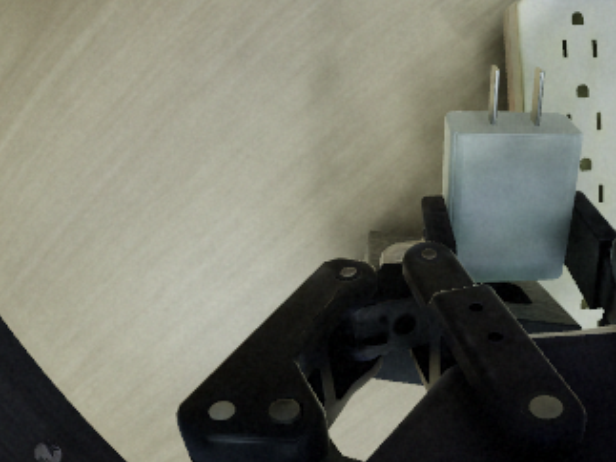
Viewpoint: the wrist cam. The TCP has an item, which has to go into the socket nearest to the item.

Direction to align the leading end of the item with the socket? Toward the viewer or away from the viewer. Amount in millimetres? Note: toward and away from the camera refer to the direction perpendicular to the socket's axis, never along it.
Can't tell exactly from this view: somewhere between 10.0 mm toward and 0.0 mm. A closer look or another angle would help.

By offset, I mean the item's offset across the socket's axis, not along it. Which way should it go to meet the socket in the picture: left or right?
Left

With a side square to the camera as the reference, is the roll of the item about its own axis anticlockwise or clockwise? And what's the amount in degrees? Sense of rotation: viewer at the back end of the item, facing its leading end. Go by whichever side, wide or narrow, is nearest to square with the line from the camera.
15 degrees anticlockwise

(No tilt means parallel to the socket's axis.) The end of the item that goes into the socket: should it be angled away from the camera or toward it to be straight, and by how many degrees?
Toward the camera, 20°

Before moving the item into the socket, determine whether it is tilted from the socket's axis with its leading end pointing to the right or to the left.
Right

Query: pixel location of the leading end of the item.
(500, 264)

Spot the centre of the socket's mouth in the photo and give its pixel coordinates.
(468, 286)

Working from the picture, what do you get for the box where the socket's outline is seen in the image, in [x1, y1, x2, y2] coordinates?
[407, 268, 530, 304]

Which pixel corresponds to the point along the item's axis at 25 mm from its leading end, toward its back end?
(508, 195)

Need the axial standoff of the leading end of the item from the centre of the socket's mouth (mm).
8.7

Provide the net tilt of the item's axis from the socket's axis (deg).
21
